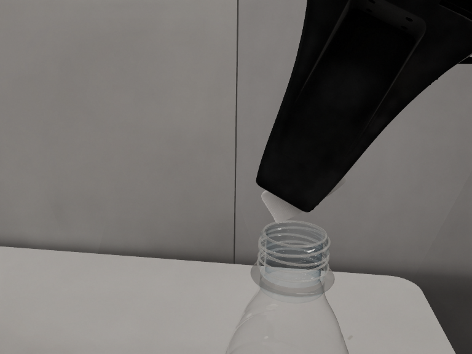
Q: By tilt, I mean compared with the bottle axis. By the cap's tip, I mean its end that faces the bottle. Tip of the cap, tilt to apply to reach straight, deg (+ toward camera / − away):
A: -11°

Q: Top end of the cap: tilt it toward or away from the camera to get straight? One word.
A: toward

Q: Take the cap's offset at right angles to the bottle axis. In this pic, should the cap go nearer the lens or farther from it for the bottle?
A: Nearer

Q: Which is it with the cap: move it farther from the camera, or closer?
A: Move it closer to the camera, 5.8 mm.

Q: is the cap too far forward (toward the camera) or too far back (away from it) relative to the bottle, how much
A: too far back, 5.8 mm

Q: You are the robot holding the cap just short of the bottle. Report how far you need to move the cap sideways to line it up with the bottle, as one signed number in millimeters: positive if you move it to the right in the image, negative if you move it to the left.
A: -5.4 mm

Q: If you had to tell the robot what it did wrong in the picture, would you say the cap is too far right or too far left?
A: I'd say it's too far right.

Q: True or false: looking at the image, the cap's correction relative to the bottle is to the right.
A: False

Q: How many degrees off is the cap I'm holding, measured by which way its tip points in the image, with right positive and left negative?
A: 36°

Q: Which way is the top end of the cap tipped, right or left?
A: It's tipped left.
